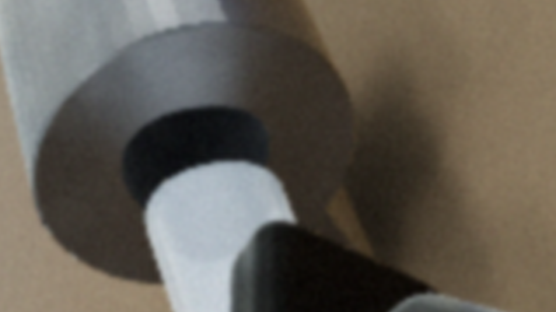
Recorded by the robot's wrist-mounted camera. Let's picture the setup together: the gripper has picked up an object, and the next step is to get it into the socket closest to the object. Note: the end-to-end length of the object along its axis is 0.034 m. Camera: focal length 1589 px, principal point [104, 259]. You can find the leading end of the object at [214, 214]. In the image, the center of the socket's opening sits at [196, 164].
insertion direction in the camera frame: [-0.18, -0.67, 0.72]
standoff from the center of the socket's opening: 13 mm
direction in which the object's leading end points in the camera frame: [-0.17, -0.65, 0.74]
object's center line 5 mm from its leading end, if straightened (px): [224, 244]
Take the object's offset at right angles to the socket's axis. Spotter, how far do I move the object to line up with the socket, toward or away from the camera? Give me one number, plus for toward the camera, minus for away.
-3 mm
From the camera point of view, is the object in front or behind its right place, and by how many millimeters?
In front, 3 mm
